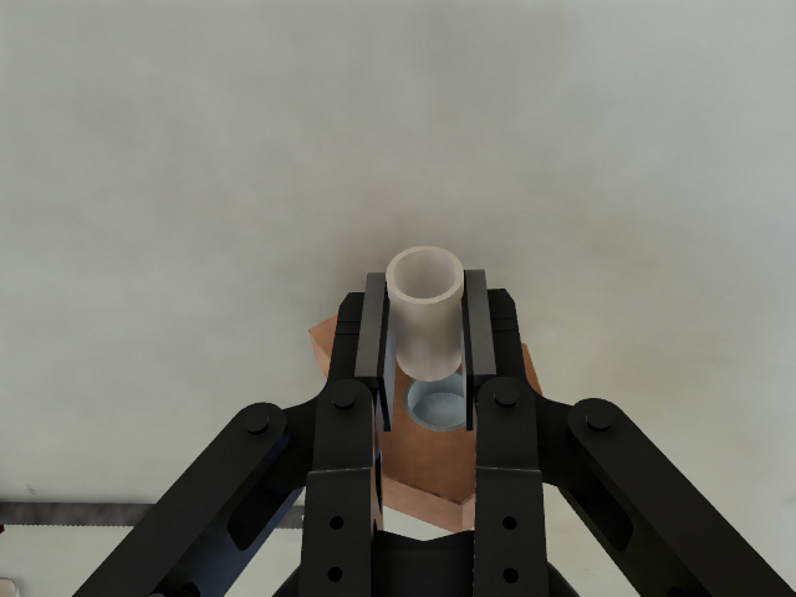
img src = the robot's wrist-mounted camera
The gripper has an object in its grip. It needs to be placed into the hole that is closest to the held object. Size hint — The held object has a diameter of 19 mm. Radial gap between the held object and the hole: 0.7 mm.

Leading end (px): (429, 352)
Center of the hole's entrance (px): (442, 398)
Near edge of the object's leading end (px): (430, 381)
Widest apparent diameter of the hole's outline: 70 px
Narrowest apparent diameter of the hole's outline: 57 px
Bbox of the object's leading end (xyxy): [396, 326, 463, 381]
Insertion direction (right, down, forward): [0.07, 0.70, 0.71]
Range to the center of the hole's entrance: 19.4 cm
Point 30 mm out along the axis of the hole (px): (439, 330)
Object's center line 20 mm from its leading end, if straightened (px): (426, 304)
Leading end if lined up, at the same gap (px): (441, 366)
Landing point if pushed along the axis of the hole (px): (431, 384)

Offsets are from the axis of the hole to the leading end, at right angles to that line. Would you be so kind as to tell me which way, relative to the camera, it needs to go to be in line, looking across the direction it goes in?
Toward the camera

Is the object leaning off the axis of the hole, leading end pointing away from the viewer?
Yes

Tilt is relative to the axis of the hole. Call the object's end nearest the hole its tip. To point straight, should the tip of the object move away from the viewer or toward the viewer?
toward

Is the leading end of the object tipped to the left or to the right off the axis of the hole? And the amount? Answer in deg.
0 deg
